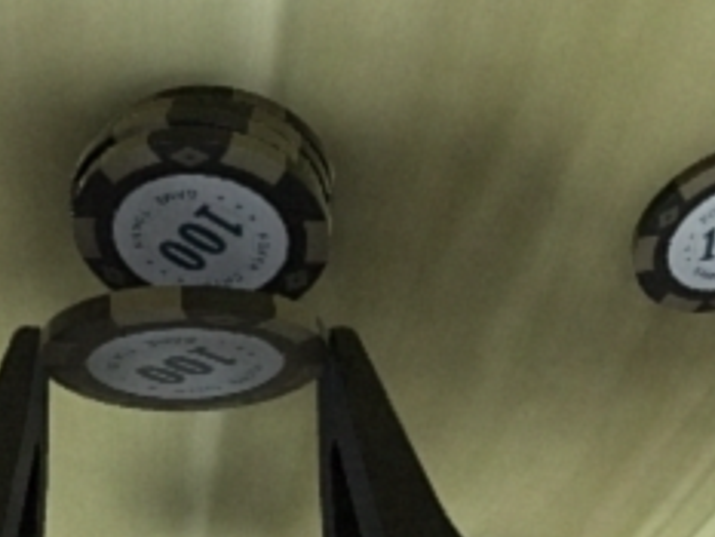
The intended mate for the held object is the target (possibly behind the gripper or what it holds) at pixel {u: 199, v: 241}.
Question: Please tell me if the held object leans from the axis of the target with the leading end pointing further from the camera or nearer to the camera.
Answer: Nearer

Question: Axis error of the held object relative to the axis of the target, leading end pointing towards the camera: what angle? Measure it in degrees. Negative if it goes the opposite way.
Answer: 15

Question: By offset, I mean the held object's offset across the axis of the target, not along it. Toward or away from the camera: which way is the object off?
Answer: Away from the camera

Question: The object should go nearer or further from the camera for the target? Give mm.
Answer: Nearer, 1.7 mm.

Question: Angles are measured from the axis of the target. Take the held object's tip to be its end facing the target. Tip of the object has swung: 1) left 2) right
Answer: 1
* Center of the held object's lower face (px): (184, 346)
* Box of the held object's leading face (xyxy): [39, 283, 329, 393]
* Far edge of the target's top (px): (186, 323)
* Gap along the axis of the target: 19.4 mm
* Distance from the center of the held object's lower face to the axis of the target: 1.7 mm
